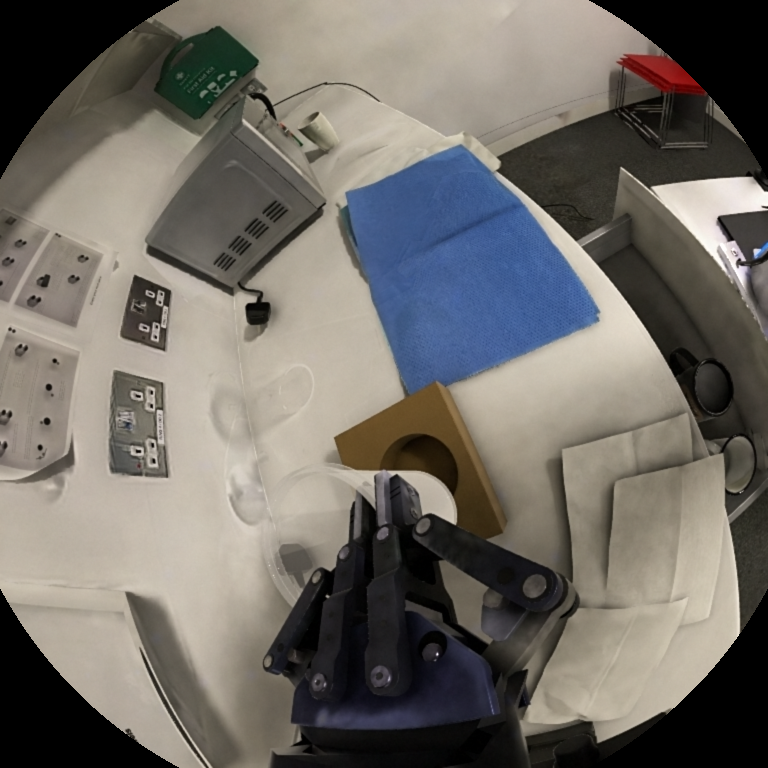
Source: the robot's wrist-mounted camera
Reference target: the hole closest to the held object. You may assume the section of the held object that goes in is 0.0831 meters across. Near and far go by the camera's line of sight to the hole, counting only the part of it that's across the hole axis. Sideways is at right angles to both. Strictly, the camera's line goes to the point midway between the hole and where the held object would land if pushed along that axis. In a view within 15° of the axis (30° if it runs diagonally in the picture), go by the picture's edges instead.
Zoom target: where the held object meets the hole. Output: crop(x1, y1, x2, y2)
crop(220, 350, 500, 630)
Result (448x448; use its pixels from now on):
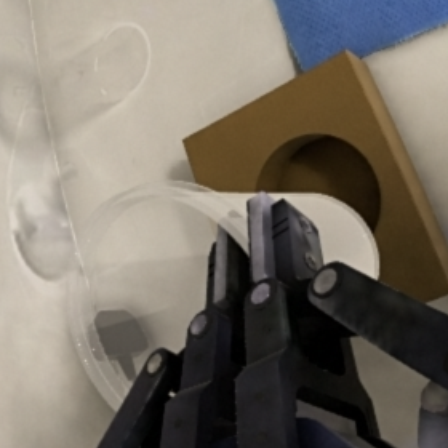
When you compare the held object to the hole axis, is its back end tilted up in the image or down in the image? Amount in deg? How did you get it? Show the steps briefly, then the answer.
Leading end at [310, 262]
50 mm back along its center line: [269, 281]
If it were straight, that would be at [269, 280]
The difference has a component of 1.0 px down in the image
At about 2.07 px/mm, that's 1.0 / 2.07 = 0.5 mm
Its back end leans asin(0.5 / 50) = 1° that way, so its leading end points up in the image
Answer: down, 1 degree
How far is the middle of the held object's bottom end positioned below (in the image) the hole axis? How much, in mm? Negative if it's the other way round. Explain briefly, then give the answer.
Leading end at [310, 262], hole at [314, 201]
Gap along the axis ≈ 27.9 mm
Pushed straight in, it lands at [328, 253]
Its miss has a component of 54.4 px down in the image
Scale that way ≈ 1.6 px/mm
Offset = 54.4 / 1.6 = 34.0 mm
Answer: +34.0
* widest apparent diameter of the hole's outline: 134 px
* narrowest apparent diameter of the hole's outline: 126 px
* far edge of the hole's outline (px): [257, 220]
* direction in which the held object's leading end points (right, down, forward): [0.47, 0.20, 0.86]
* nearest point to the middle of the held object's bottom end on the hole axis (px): [296, 204]
